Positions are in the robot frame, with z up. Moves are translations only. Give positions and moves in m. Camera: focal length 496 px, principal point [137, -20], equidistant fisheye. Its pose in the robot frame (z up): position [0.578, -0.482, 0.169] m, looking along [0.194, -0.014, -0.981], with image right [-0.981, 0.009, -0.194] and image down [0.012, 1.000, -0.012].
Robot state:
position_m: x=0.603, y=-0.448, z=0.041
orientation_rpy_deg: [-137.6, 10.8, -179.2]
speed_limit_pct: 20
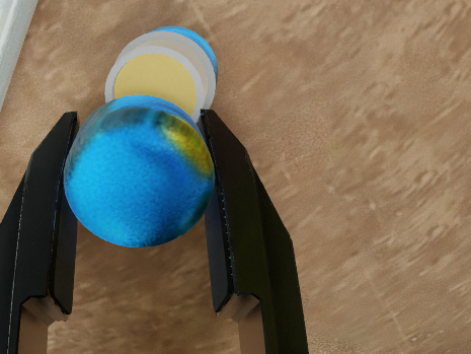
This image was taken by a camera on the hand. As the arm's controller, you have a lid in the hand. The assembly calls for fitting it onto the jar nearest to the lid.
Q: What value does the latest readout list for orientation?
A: [-137.6, 10.8, -179.2]
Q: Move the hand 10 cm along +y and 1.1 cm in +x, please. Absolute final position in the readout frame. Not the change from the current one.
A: x=0.614, y=-0.348, z=0.041
